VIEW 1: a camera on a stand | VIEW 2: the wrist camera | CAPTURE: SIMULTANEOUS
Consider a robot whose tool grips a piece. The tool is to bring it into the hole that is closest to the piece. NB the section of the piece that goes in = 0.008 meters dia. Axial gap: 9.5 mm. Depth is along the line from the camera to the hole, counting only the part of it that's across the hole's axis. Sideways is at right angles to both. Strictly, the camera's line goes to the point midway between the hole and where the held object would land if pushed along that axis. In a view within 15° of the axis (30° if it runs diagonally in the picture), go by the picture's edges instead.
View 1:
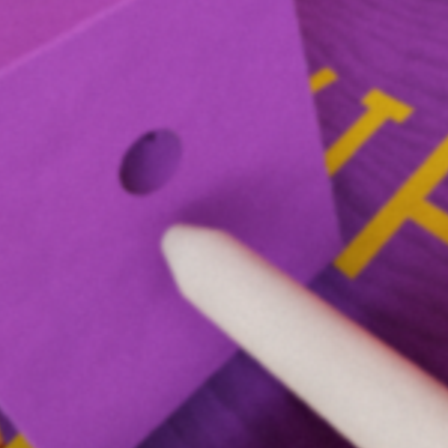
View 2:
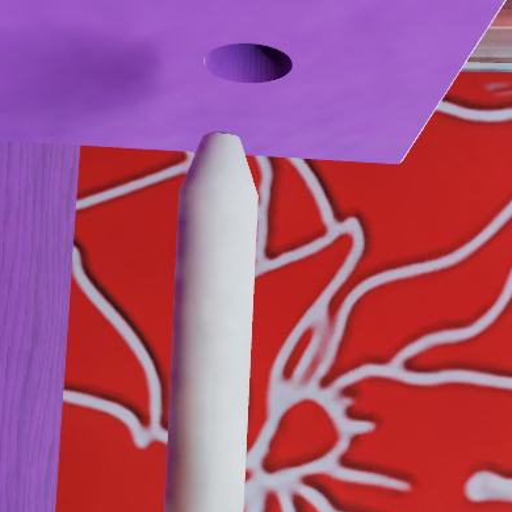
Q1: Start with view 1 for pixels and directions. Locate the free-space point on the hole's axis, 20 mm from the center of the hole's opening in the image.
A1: [251, 256]

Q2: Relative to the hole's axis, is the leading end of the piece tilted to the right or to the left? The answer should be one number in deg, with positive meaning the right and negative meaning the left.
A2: -7

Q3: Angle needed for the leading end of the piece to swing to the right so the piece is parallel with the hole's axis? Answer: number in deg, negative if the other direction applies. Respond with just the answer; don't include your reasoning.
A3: 7

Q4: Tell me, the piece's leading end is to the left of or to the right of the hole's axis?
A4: left

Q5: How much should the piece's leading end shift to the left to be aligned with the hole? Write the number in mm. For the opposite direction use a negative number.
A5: -4.5

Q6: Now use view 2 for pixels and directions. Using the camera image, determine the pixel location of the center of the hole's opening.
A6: [247, 64]

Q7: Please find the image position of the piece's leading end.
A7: [221, 135]

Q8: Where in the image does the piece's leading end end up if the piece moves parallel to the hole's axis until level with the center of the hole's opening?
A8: [225, 45]

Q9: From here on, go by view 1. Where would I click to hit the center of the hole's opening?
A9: [151, 162]

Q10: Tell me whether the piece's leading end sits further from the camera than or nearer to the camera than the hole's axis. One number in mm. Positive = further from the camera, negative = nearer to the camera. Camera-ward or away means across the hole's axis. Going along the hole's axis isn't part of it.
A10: 1.4

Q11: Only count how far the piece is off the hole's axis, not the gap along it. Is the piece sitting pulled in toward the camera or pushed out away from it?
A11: Pushed out away from the camera, 1.4 mm.

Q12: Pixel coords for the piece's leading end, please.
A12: [172, 237]

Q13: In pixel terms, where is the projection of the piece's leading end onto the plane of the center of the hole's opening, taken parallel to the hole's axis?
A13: [132, 194]

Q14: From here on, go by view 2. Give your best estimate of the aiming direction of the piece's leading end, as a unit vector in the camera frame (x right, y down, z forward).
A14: [0.05, -1.00, -0.01]

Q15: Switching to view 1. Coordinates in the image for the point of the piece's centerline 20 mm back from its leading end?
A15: [308, 343]

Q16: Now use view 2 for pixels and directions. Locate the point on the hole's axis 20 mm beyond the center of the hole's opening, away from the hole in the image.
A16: [239, 247]

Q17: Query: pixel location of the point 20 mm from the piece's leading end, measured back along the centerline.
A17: [212, 333]

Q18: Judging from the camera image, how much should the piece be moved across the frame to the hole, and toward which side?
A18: 2.4 mm toward the right
